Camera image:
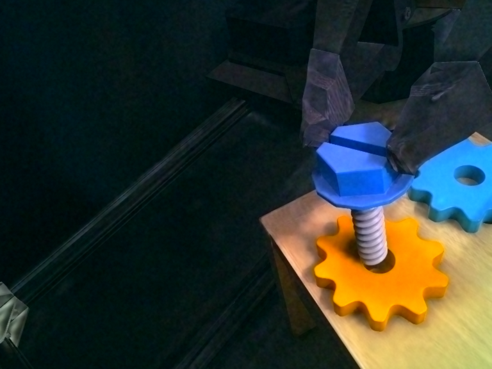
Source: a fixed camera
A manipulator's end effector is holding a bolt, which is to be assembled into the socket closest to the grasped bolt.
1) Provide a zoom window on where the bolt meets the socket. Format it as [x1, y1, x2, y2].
[300, 150, 440, 290]
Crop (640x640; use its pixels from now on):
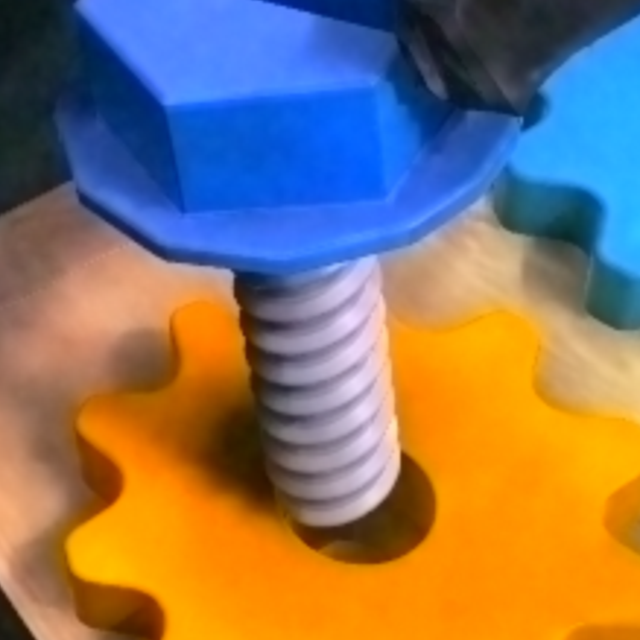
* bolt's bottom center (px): [331, 483]
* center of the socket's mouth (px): [356, 498]
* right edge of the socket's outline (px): [435, 507]
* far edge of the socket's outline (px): [360, 436]
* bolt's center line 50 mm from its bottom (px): [272, 83]
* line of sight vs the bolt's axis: 36°
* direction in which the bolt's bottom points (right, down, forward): [0.29, 0.71, 0.64]
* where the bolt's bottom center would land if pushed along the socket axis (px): [331, 489]
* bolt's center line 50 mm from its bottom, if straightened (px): [350, 106]
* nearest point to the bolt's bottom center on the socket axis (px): [357, 492]
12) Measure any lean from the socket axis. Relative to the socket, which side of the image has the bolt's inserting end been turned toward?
Right
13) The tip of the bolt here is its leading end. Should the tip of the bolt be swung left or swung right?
It should be swung left.
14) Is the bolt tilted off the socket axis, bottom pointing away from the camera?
no
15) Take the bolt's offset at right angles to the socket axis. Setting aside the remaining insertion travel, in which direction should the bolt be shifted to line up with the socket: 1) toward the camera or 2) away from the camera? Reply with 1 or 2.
1
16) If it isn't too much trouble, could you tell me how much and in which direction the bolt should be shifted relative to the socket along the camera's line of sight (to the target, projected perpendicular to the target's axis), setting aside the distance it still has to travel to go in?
1 mm toward the camera
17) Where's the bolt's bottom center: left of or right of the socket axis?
left
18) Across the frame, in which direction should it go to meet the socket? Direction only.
right
